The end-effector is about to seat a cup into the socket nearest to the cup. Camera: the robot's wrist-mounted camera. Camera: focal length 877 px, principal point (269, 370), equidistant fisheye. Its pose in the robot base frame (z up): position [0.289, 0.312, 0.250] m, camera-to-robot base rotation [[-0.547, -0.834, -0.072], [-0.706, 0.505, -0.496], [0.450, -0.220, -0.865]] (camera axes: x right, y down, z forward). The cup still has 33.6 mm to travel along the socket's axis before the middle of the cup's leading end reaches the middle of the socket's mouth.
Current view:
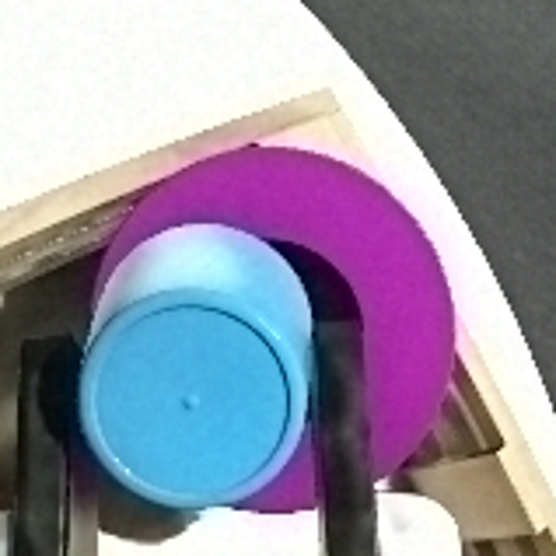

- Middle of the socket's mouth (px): (267, 335)
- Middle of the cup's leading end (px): (204, 332)
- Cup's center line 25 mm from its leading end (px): (198, 359)
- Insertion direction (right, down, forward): [0.12, -0.16, 0.98]
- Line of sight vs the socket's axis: 10 deg
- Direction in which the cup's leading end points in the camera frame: [-0.04, -0.22, 0.98]
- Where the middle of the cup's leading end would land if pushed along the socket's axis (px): (232, 314)
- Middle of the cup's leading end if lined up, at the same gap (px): (245, 357)
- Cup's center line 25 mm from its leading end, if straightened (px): (174, 351)

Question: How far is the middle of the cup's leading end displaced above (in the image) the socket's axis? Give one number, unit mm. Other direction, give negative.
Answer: 4.7

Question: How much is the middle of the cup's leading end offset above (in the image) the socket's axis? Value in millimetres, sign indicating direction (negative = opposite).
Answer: 4.7

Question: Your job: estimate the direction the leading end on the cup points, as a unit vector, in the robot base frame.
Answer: [0.13, -0.57, -0.81]

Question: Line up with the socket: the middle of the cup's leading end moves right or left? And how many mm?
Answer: 7.9 mm right

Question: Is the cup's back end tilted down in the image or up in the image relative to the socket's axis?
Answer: Down

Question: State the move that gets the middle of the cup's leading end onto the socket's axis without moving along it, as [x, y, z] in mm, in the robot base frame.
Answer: [-8.2, -3.1, 2.7]

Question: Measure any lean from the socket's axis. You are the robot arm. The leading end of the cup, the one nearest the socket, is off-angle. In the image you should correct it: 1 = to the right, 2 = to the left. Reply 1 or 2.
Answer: 1

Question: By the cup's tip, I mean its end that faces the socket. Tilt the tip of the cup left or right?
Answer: Right

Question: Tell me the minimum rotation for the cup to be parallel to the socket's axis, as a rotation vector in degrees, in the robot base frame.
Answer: [-6, 6, -5]
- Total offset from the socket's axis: 9.2 mm
